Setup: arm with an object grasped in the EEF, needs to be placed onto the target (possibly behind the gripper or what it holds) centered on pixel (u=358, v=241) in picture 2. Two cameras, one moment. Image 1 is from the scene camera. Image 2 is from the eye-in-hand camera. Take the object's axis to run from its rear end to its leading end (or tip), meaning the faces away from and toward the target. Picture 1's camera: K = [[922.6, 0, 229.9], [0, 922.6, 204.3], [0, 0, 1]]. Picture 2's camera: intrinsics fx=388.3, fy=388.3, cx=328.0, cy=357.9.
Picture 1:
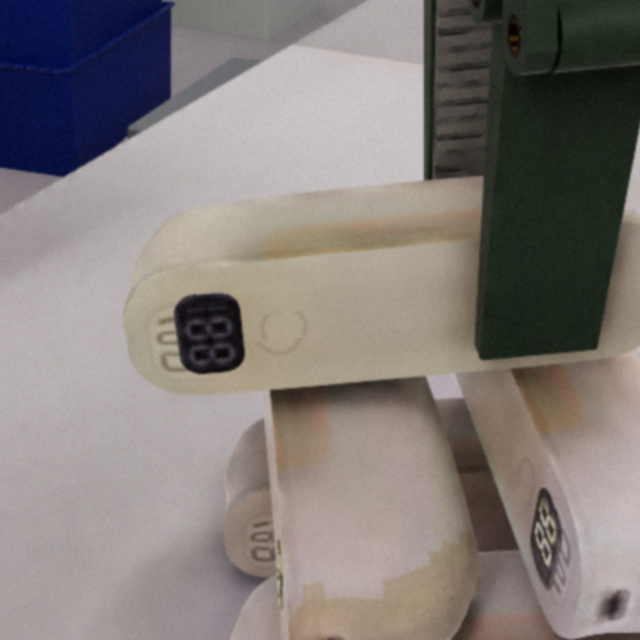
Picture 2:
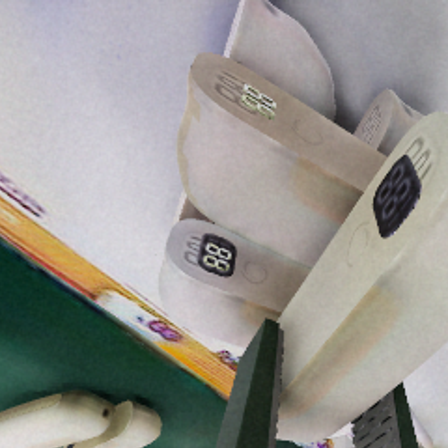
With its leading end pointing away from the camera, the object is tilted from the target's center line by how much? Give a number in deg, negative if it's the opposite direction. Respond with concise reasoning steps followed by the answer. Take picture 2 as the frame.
If it were straight, the object would be seen about 45° from end-on
It's seen about 42° from end-on
Its rear end leans 45 - 42 = 3° nearer to the camera, so its leading end points further from the camera
Final answer: 3
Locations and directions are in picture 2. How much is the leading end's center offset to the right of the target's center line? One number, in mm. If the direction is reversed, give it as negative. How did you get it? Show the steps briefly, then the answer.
Leading end at (347, 288), target at (358, 241)
Gap along the axis ≈ 7.3 mm
Pushed straight on, it lands at (345, 273)
Its miss has a component of 16.0 px to the left
Scale that way ≈ 3.12 px/mm
Offset = 16.0 / 3.12 = 5.1 mm
Final answer: -5.1
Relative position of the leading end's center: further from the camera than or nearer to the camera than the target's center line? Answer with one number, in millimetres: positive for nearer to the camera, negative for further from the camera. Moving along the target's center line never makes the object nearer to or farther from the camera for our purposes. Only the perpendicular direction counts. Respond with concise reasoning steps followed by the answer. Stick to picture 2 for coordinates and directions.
Picture 2: leading end at (347, 288), target at (358, 241)
Picture 1: leading end at (387, 341), target at (331, 379)
Let g be the gap along the axis, d the offset away from picture 2's camera, and s the offset to the right in picture 2
s ≈ -5.1 mm
In picture 2 it looks 14.1 mm out along the axis: 0.62 g + 0.78 d + 0.03 s = 14.1
In picture 1 it looks 12.2 mm across the axis (right is positive): 0.68 d - 0.73 s = 12.2
Solving: g = 7.3 mm, d = 12.5 mm
Final answer: -12.5
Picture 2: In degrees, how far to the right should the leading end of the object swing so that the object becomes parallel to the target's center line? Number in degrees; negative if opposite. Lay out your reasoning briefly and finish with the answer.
Leading end at (347, 288)
30 mm back along its center line: (358, 361)
If it were straight, that would be at (354, 365)
The difference has a component of 3.8 px to the right
At about 3.6 px/mm, that's 3.8 / 3.6 = 1.1 mm
Its rear end leans asin(1.1 / 30) = 2° that way, so its leading end points to the left
Final answer: 2
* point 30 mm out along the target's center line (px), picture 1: (334, 265)
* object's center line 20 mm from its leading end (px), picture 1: (386, 265)
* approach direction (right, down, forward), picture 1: [0.03, 0.89, 0.46]
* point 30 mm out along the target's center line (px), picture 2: (367, 314)
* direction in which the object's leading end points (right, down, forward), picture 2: [-0.07, -0.78, 0.62]
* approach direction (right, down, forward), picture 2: [-0.04, -0.82, 0.58]
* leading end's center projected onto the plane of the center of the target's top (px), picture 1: (385, 367)
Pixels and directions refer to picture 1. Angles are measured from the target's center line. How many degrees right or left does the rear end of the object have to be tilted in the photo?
3° right.
